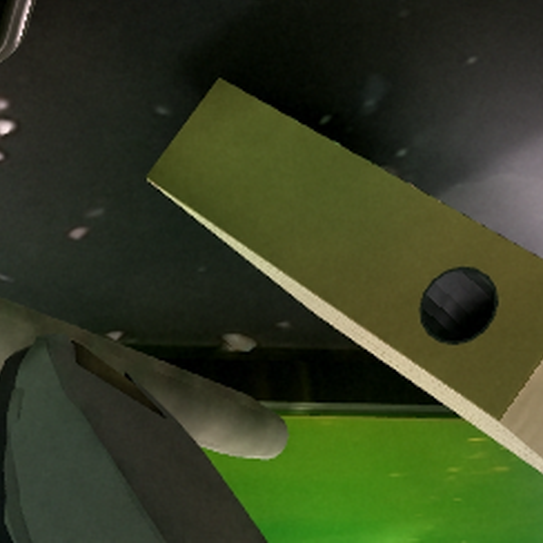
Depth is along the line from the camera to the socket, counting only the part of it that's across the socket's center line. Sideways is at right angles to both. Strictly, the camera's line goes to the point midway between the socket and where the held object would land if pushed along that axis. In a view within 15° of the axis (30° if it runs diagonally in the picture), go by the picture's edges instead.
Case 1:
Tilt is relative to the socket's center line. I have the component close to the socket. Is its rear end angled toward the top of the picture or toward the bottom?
Bottom
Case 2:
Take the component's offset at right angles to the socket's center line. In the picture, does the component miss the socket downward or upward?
It misses downward in the picture.
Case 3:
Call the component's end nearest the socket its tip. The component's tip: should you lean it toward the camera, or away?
toward
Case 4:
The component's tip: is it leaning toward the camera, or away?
away
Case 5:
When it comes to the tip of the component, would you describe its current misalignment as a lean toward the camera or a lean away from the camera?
Away
